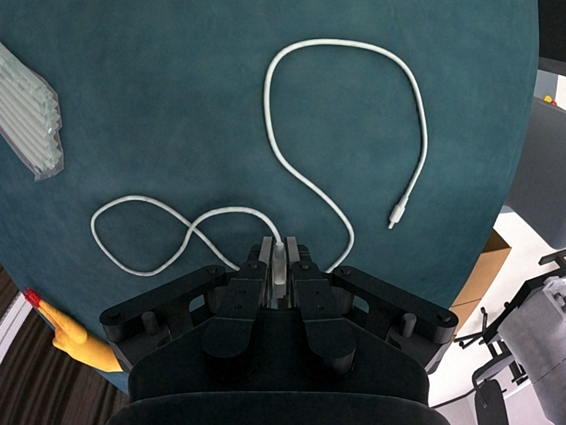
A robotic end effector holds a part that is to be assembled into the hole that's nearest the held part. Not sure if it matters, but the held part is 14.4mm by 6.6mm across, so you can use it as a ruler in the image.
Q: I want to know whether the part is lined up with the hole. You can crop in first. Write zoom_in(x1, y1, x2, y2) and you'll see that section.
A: zoom_in(250, 230, 350, 330)
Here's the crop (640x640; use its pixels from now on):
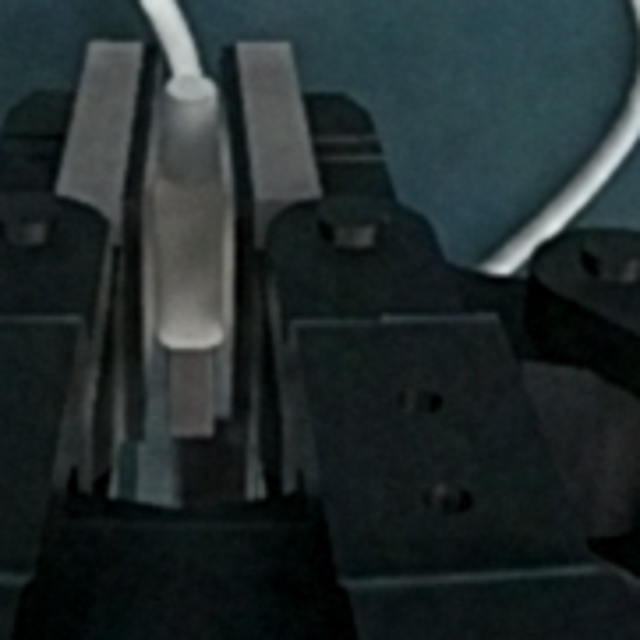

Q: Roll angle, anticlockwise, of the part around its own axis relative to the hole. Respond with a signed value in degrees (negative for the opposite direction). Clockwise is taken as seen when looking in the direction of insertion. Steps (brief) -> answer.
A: Across its leading end, its midline runs from [166, 392] to [211, 392]
Matched to the hole, that would run from [166, 392] to [211, 392]
So it's rolled about 0°
So: 0

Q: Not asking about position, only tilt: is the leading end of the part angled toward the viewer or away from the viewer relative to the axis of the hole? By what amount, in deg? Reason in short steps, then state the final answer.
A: Leading end at [188, 392]
30 mm back along its center line: [190, 150]
If it were straight, that would be at [184, 171]
The difference has a component of 22.1 px away from the viewer
At about 7.65 px/mm, that's 22.1 / 7.65 = 2.9 mm
Its tail end leans asin(2.9 / 30) = 6° that way, so its leading end points toward the viewer
So: toward, 6 deg

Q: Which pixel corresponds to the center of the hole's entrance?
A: [214, 478]

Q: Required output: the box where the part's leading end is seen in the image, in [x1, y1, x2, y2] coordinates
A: [165, 351, 213, 435]

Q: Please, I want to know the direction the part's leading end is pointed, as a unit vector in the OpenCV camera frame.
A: [-0.01, 0.89, 0.46]

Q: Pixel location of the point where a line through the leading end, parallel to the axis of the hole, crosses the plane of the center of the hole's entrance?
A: [190, 478]
